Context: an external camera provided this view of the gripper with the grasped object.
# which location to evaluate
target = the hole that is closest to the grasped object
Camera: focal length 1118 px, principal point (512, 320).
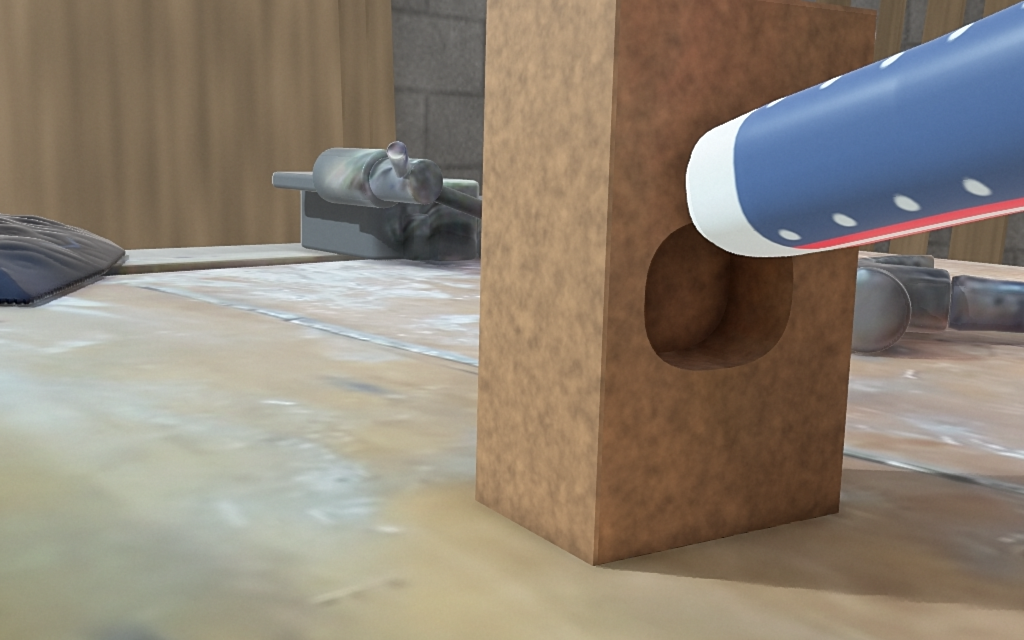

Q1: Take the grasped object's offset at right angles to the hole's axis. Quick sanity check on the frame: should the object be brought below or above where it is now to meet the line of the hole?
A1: Below

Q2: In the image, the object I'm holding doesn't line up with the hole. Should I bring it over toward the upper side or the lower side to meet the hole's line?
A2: lower

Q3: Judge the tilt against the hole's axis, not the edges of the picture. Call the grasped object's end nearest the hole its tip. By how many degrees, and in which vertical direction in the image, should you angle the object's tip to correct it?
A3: 12° up

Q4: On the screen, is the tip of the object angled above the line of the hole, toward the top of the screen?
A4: No

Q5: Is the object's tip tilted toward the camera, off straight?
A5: No.

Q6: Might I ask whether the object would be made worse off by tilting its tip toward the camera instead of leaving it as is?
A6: No

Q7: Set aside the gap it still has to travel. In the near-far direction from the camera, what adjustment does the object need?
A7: Move it farther from the camera.

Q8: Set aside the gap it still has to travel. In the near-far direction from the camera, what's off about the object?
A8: It's too near the camera.

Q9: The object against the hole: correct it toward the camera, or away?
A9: away
